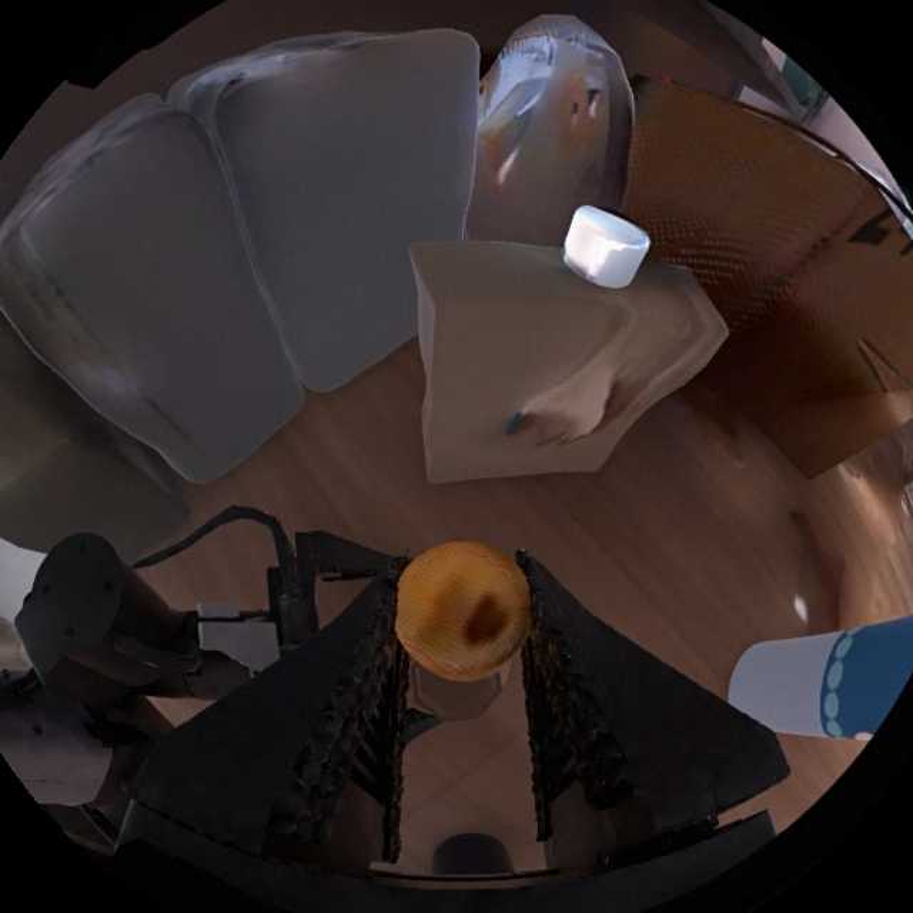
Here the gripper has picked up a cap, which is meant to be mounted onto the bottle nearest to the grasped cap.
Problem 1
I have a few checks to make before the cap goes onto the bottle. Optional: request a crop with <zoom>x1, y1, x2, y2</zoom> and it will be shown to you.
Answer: <zoom>260, 500, 630, 870</zoom>
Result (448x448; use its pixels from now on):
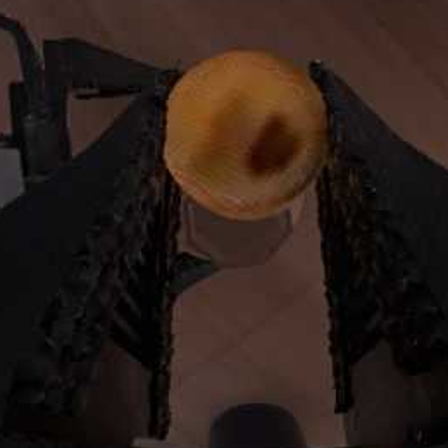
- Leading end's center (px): [247, 149]
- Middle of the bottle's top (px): [237, 219]
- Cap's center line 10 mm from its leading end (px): [246, 138]
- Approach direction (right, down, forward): [-0.07, 0.41, 0.91]
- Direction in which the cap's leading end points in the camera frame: [0.04, 0.62, 0.79]
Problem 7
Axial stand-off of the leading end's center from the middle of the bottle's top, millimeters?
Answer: Unclear when looking along the axis: probably 3 to 15 mm. A look from the side would help.
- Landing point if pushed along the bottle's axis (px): [244, 148]
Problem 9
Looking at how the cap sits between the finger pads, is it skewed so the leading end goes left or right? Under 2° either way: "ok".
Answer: ok
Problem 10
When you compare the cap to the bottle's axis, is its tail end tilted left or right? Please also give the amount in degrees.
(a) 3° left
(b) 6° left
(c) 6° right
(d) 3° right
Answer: b
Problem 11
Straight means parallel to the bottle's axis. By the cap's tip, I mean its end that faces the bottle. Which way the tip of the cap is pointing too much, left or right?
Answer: It points too much to the right.
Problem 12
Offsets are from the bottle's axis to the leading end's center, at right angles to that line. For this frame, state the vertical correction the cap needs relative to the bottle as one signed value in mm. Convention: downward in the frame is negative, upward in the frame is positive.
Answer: -17.2 mm
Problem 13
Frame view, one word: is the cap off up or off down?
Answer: up
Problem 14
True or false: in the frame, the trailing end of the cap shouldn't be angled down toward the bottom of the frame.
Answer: False
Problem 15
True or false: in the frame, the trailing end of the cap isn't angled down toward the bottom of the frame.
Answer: True
